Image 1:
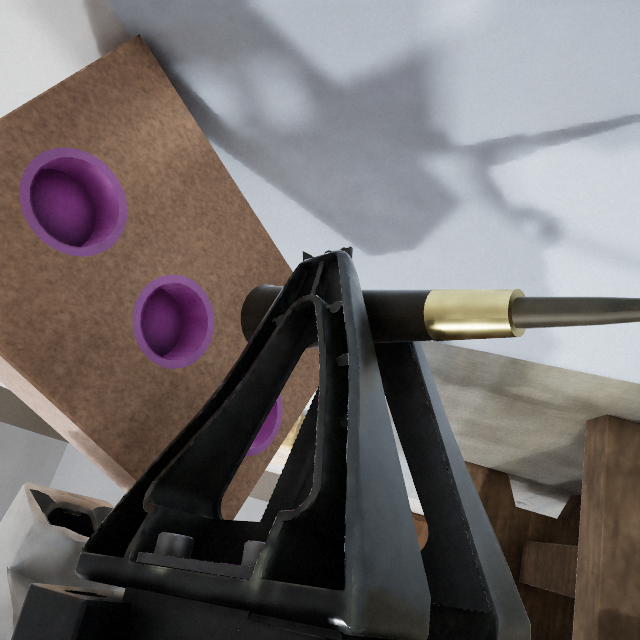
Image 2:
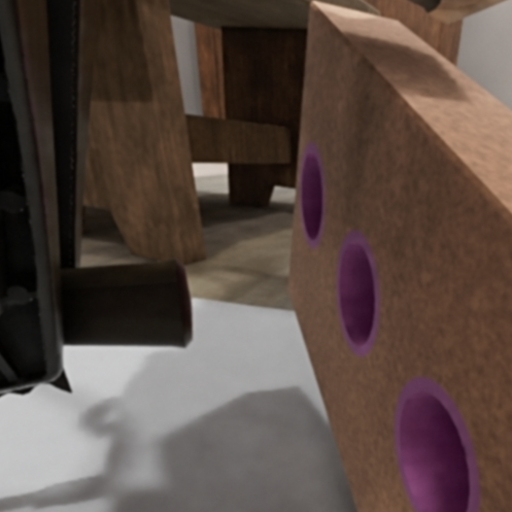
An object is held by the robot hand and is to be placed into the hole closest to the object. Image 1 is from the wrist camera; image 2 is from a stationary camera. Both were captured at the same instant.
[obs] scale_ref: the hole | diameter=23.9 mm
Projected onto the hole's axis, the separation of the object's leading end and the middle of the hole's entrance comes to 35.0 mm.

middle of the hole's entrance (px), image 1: [175, 321]
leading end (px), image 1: [262, 319]
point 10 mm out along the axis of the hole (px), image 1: [194, 320]
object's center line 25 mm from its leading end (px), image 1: [331, 317]
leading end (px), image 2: [192, 303]
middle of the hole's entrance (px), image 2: [355, 295]
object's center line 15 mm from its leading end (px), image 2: [108, 306]
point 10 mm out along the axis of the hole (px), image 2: [313, 297]
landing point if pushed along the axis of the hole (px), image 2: [349, 296]
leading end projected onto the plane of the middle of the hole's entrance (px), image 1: [188, 322]
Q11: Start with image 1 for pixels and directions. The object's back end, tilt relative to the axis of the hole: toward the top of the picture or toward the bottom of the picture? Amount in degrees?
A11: 1° down
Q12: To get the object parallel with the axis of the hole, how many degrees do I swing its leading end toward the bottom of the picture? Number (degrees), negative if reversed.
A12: 1
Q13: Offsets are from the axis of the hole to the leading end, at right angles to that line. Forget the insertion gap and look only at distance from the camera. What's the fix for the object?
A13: Move it toward the camera.
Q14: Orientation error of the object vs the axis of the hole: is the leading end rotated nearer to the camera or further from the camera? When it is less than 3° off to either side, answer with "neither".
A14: neither
